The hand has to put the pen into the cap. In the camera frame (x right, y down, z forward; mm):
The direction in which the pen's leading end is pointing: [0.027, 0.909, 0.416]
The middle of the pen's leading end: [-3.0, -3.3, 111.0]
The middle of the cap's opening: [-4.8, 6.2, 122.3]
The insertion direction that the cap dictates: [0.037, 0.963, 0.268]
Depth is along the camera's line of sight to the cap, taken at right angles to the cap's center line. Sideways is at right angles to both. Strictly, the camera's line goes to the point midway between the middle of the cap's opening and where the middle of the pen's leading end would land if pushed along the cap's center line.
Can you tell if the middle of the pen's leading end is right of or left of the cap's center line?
Right
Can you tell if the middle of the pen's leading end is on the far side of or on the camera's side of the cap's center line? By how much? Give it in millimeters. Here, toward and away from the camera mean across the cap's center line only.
Camera's side, 8 mm
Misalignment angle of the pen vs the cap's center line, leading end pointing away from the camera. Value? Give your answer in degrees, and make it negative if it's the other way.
9
